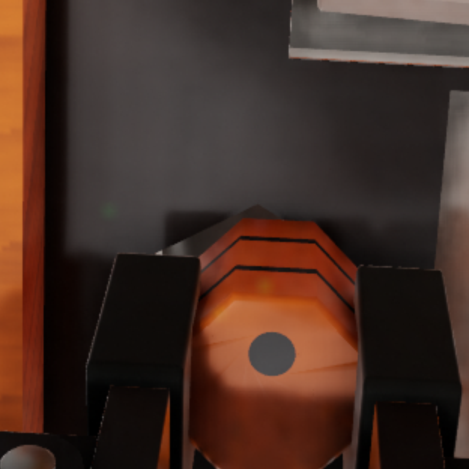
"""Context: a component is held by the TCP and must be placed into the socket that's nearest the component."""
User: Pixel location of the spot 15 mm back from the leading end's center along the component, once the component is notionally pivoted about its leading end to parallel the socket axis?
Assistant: (269, 362)
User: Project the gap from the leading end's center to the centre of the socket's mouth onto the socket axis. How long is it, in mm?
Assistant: 1.0 mm
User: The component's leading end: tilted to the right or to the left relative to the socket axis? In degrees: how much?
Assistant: left, 0.6°
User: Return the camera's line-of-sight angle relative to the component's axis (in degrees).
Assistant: 19.3°
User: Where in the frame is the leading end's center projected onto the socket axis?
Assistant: (252, 318)
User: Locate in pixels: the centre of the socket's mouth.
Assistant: (252, 314)
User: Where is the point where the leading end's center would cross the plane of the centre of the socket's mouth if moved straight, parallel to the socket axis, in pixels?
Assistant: (274, 294)
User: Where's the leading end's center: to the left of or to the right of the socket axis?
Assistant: right
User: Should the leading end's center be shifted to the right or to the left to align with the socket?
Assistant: left
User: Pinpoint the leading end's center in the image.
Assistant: (274, 298)
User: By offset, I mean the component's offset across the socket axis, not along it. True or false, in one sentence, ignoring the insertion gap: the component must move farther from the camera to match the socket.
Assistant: True, it must move farther from the camera.
